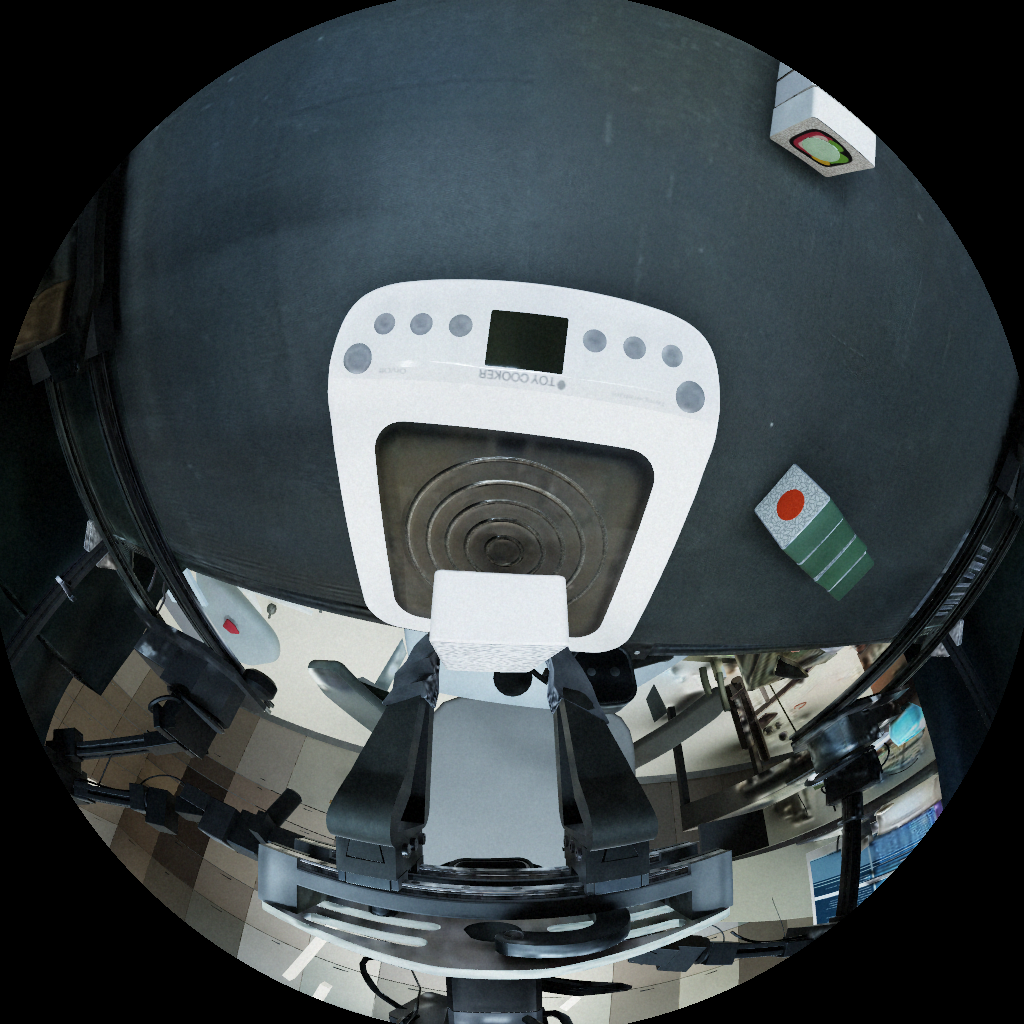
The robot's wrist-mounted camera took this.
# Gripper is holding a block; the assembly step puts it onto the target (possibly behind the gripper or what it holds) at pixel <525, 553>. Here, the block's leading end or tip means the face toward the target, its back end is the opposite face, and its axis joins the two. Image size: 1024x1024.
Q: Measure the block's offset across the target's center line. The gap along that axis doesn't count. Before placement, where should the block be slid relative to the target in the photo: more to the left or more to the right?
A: It should be slid more to the right.
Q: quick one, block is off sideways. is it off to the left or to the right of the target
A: to the left
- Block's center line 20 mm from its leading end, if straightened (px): [486, 649]
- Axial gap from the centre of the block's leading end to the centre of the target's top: 35.4 mm
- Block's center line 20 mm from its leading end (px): [492, 658]
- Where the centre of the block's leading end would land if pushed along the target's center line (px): [503, 545]
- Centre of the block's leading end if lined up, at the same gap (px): [520, 613]
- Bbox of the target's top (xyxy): [368, 380, 720, 656]
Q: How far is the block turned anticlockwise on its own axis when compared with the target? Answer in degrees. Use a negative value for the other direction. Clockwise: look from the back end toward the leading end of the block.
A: -2
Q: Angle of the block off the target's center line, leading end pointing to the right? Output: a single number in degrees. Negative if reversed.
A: -7
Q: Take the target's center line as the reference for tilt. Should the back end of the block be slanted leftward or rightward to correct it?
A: It should be slanted leftward.
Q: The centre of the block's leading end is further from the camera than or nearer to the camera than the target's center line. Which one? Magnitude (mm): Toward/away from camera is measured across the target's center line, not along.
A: Nearer, 2.9 mm
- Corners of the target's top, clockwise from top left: [368, 380], [720, 427], [621, 656], [398, 628]
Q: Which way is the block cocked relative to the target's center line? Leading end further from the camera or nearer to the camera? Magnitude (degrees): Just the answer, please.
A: Nearer, 25°
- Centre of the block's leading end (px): [493, 605]
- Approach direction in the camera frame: [0.08, -0.55, 0.83]
